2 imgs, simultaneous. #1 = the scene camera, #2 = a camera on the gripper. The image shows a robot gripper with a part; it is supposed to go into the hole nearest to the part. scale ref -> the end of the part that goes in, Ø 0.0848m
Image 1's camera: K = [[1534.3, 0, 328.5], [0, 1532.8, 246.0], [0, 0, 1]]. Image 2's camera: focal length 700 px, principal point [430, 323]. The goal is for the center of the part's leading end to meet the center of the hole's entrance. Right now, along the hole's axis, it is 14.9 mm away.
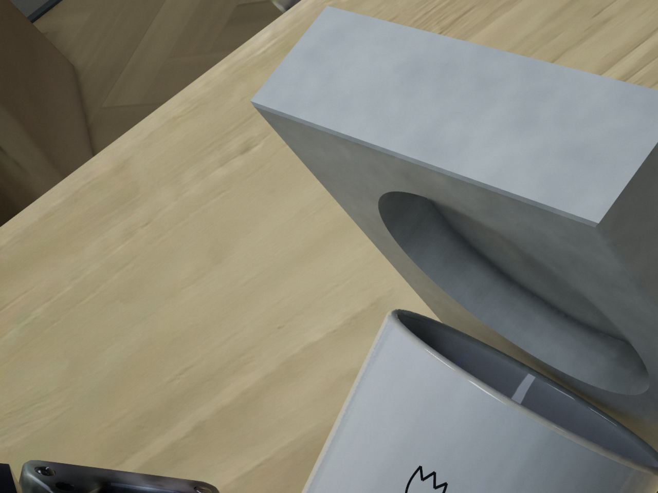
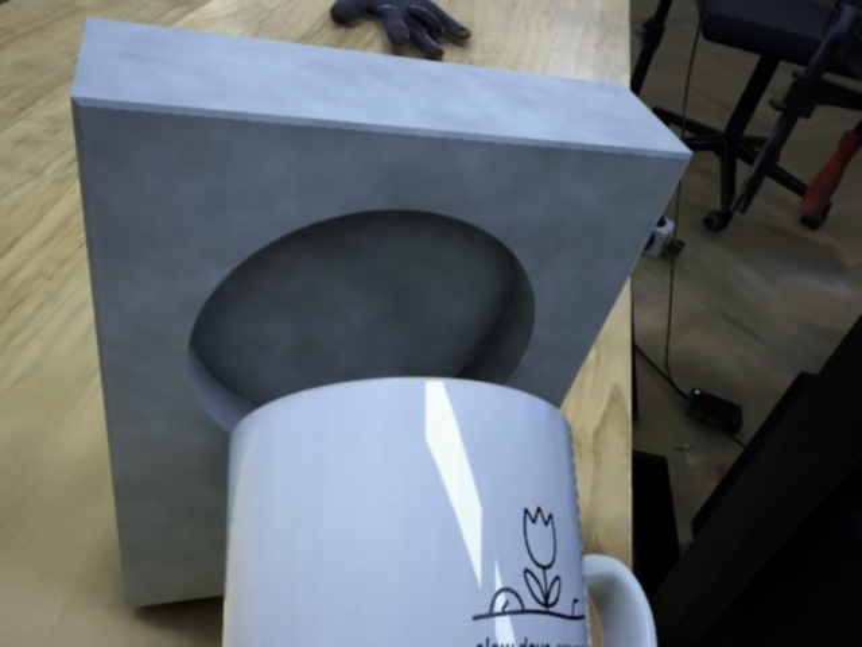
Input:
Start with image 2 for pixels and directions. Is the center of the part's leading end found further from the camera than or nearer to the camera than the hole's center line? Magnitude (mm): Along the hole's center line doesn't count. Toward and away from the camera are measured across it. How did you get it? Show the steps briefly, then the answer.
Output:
Image 2: leading end at [402, 444], hole at [371, 353]
Image 1: leading end at [529, 385], hole at [509, 295]
Let g be the gap along the axis, d the offset away from image 2's camera, and s the offset to the right in image 2
s ≈ 1.3 mm
In image 2 it looks 24.2 mm out along the axis: 0.74 g + 0.68 d = 24.2
In image 1 it looks 18.2 mm across the axis (right is positive): 0.9 d + 0.44 s = 18.2
Solving: g = 14.7 mm, d = 19.6 mm
Final answer: 19.6 mm further

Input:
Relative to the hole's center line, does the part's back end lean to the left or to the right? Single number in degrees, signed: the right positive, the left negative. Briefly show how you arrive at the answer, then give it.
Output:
Leading end at [402, 444]
30 mm back along its center line: [406, 567]
If it were straight, that would be at [433, 551]
The difference has a component of 31.2 px to the left
At about 4.4 px/mm, that's 31.2 / 4.4 = 7.1 mm
Its back end leans asin(7.1 / 30) = 14° that way, so its leading end points to the right
Final answer: -14

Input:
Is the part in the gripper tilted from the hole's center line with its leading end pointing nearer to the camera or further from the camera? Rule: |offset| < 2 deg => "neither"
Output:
Nearer

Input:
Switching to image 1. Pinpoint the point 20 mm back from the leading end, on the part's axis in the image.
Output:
[492, 450]

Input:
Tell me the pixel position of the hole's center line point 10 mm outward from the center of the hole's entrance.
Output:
[487, 325]

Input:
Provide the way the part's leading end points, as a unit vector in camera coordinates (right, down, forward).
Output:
[0.48, -0.87, -0.10]

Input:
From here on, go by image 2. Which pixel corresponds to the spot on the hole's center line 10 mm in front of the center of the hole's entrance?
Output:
[379, 383]

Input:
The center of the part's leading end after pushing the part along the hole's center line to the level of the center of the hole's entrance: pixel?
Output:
[389, 400]

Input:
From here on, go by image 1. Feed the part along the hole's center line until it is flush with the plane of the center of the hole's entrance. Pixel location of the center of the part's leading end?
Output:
[560, 341]
